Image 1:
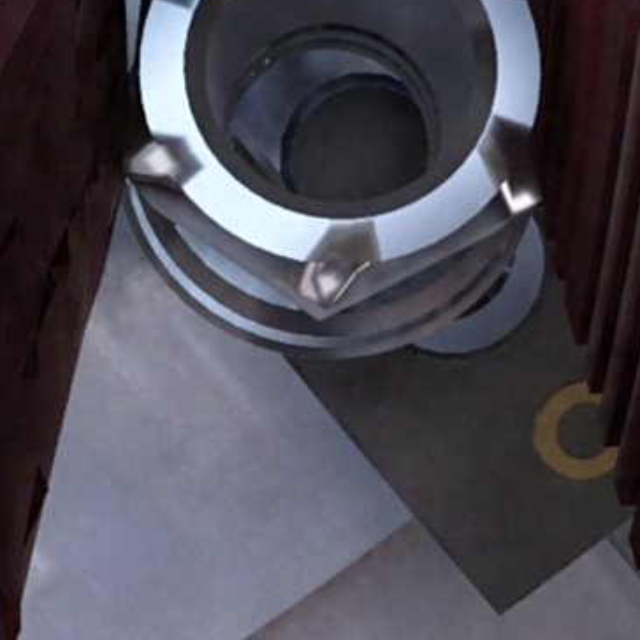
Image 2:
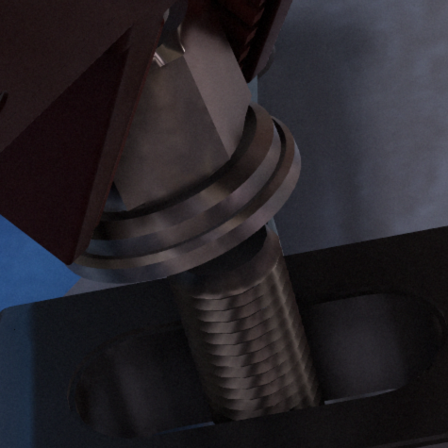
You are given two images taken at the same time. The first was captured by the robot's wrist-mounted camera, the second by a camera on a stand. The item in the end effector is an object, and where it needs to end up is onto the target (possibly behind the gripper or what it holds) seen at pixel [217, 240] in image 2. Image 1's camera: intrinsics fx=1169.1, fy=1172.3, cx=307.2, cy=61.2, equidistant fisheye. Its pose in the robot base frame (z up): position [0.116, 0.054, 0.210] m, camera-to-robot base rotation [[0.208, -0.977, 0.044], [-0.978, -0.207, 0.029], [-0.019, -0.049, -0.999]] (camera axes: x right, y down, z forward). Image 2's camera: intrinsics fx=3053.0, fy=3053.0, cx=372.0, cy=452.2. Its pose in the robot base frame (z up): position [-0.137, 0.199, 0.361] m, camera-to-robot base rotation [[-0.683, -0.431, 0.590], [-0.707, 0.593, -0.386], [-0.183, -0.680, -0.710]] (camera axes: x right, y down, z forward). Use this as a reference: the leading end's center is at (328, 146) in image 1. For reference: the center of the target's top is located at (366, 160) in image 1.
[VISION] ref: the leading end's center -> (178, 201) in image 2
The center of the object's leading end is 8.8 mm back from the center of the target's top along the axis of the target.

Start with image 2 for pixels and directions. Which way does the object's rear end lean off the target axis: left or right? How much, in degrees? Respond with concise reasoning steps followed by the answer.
Leading end at (178, 201)
10 mm back along its center line: (148, 135)
If it were straight, that would be at (159, 139)
The difference has a component of 10.0 px left
At about 8.31 px/mm, that's 10.0 / 8.31 = 1.2 mm
Its rear end leans asin(1.2 / 10) = 7° that way, so its leading end points right
So: 7° left

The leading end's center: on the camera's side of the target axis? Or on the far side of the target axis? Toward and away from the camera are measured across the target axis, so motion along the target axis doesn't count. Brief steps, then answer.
Leading end at (178, 201), target at (217, 240)
Gap along the axis ≈ 8.8 mm
Pushed straight on, it lands at (194, 253)
Its miss has a component of 5.9 px towards the camera
Scale that way ≈ 5.24 px/mm
Offset = 5.9 / 5.24 = 1.1 mm
So: camera's side

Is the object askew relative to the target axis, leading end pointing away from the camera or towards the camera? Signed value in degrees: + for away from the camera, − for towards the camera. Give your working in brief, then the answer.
Leading end at (178, 201)
10 mm back along its center line: (148, 135)
If it were straight, that would be at (159, 139)
The difference has a component of 9.0 px away from the camera
At about 5.2 px/mm, that's 9.0 / 5.2 = 1.7 mm
Its rear end leans asin(1.7 / 10) = 10° that way, so its leading end points towards the camera
So: -10
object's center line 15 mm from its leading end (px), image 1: (335, 102)
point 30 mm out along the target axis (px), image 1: (382, 178)
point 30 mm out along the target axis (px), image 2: (161, 54)
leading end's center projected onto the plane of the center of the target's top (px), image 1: (329, 144)

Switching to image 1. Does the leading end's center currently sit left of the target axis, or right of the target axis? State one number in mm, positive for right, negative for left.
-3.1

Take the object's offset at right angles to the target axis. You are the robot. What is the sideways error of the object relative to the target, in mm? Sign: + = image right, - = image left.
-3.1 mm
